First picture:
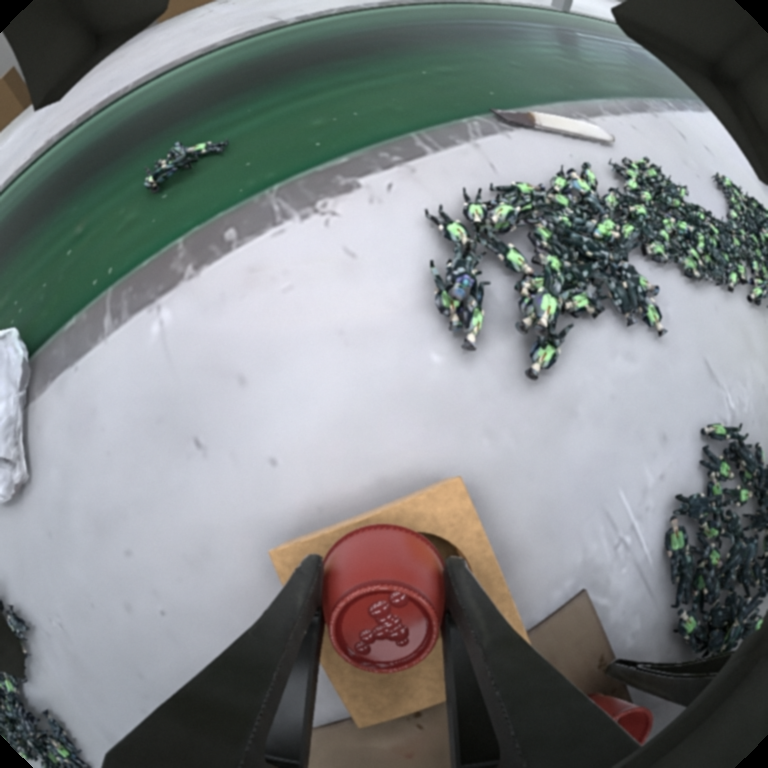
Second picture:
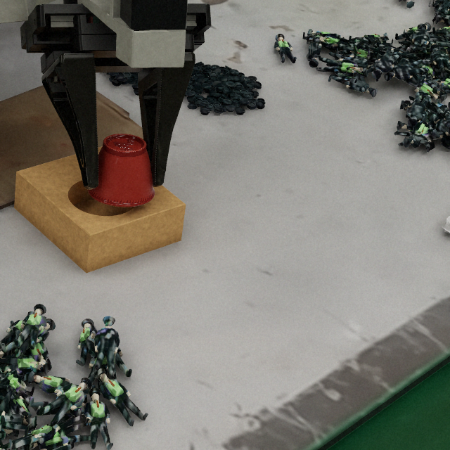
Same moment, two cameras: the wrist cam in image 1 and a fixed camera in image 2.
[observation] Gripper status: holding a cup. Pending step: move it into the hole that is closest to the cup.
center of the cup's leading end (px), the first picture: (383, 582)
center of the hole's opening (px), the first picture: (413, 590)
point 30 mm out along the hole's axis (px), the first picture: (424, 624)
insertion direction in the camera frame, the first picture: [-0.01, 0.28, 0.96]
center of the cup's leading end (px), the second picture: (121, 192)
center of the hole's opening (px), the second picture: (102, 196)
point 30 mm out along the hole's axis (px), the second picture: (106, 152)
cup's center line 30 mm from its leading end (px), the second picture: (124, 145)
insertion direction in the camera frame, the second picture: [-0.12, 0.83, 0.55]
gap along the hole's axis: 5.4 mm
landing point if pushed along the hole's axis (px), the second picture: (120, 200)
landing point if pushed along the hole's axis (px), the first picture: (383, 578)

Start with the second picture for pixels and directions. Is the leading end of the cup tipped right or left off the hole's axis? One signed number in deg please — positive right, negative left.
1

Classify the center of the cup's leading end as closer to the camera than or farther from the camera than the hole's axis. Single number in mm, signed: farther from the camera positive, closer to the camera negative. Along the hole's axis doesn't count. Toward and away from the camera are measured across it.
-1.7

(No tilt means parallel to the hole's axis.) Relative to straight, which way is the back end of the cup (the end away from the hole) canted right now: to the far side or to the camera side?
Far side

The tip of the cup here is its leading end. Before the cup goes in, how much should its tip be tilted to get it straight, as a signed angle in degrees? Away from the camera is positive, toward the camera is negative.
+6°
